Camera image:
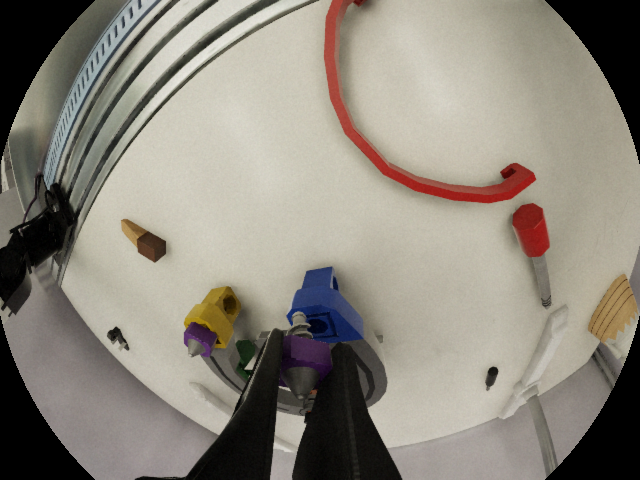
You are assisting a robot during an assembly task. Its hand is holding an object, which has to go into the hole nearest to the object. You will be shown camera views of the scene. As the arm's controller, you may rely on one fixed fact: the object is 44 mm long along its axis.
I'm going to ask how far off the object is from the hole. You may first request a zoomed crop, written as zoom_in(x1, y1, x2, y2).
zoom_in(190, 210, 350, 370)
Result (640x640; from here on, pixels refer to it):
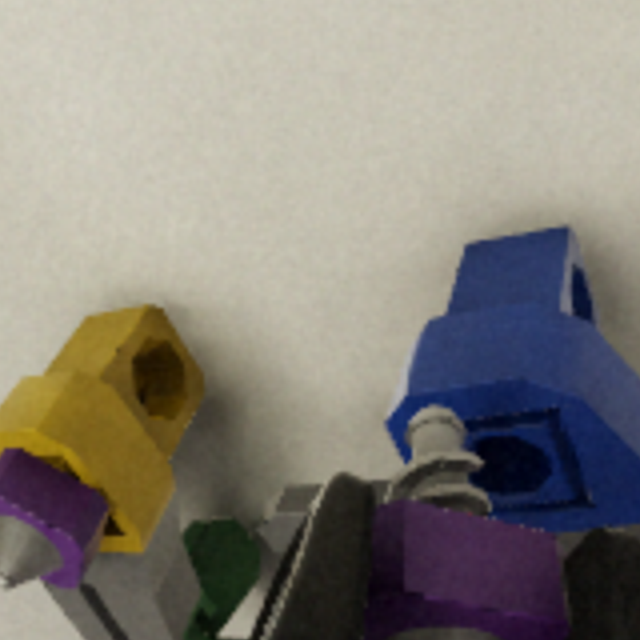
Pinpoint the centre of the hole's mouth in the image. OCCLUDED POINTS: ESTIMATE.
(505, 470)
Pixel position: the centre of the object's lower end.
(435, 420)
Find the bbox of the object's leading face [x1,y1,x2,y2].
[409, 401, 461, 438]
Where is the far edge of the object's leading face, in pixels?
(432, 438)
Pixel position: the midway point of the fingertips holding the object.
(449, 583)
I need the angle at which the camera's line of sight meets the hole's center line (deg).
49°
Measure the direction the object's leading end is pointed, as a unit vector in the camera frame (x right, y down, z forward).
[-0.09, -0.42, 0.90]
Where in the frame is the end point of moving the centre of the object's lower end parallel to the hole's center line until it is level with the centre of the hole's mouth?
(446, 379)
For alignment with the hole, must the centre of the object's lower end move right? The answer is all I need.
yes
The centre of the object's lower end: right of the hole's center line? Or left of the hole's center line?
left
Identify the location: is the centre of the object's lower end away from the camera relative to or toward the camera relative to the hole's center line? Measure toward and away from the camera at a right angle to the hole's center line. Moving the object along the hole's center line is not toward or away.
toward
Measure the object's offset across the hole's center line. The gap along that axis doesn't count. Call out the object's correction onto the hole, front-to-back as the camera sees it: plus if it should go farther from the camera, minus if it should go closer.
+14.6 mm
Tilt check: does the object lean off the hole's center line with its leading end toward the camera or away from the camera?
away
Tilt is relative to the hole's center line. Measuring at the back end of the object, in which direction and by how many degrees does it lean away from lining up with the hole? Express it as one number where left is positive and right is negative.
-11°
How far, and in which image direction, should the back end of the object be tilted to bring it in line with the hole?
11° to the left
